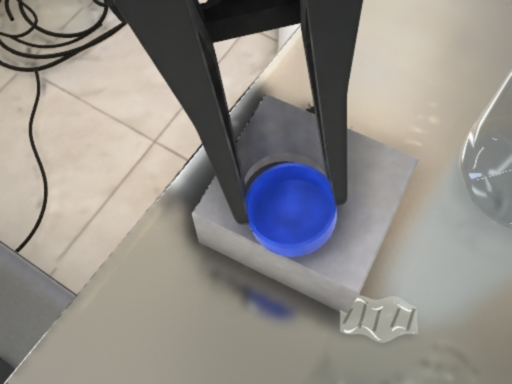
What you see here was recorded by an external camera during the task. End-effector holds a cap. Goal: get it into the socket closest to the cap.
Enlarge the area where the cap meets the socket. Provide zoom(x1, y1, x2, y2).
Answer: zoom(130, 80, 410, 360)
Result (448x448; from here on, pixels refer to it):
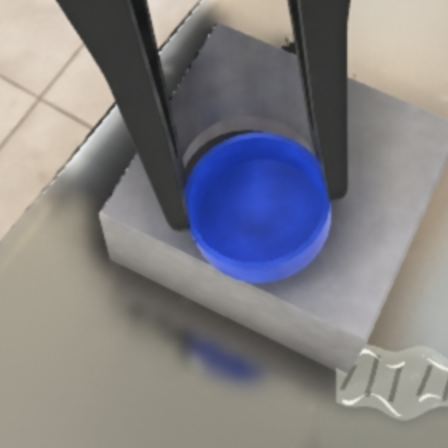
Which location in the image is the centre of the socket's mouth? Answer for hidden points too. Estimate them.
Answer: (250, 178)
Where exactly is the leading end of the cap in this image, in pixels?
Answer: (261, 218)
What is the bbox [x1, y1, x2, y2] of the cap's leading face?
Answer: [192, 156, 330, 285]
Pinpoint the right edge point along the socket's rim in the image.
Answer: (321, 187)
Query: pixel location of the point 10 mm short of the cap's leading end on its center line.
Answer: (256, 200)
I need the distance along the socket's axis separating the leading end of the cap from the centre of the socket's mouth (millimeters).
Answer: 7.7 mm
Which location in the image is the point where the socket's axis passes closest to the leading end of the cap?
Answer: (252, 163)
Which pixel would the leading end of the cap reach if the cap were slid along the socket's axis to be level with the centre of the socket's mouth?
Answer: (259, 232)
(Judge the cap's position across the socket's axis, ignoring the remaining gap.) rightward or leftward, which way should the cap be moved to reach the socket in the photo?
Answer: leftward
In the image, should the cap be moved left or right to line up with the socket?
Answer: Left
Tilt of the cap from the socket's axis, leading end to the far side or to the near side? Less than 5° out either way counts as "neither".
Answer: neither
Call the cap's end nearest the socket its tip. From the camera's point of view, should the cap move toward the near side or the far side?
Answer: Toward the far side.
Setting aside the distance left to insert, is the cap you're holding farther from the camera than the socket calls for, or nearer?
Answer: Nearer
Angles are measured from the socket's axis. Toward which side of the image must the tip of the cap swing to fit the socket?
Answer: Left
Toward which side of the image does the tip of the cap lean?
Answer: Right
